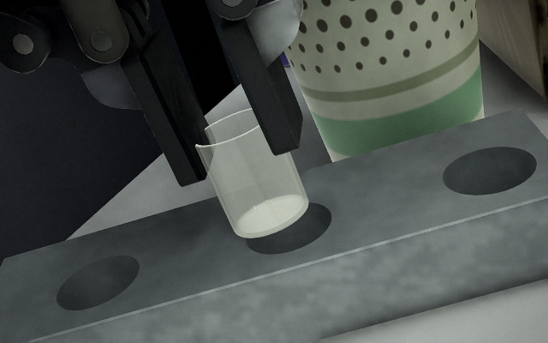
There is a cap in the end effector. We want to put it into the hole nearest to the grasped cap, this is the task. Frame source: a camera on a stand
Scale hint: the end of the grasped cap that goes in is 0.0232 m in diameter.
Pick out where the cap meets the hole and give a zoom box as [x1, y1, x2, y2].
[190, 120, 390, 320]
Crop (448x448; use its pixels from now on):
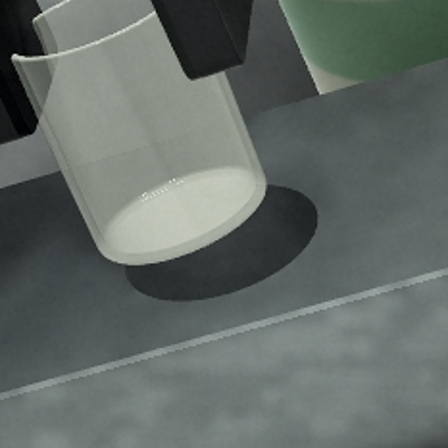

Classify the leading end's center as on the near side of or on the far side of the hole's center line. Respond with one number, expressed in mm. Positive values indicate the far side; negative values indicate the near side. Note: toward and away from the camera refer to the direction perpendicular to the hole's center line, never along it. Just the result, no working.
+5

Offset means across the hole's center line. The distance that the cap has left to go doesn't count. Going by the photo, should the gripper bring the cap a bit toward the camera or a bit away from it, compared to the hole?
A bit toward the camera, 5 mm.

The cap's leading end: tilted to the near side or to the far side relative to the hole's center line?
Near side

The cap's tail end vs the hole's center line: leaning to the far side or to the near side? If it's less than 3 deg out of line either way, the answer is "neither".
Far side

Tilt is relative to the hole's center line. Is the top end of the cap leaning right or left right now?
Left

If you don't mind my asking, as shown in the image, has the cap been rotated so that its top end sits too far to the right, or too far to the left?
Its top end sits 3° too far to the left.

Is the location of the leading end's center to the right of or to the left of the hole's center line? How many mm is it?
3 mm left
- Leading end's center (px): (184,218)
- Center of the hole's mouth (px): (220,240)
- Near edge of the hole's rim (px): (239,290)
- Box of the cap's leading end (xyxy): [100, 171, 269, 268]
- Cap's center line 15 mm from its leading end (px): (139,114)
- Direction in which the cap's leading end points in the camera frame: [0.36, 0.87, 0.34]
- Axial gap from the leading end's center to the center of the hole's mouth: 2 mm
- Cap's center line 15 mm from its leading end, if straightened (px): (147,116)
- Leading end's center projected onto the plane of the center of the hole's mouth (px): (189,231)
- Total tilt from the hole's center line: 7 deg
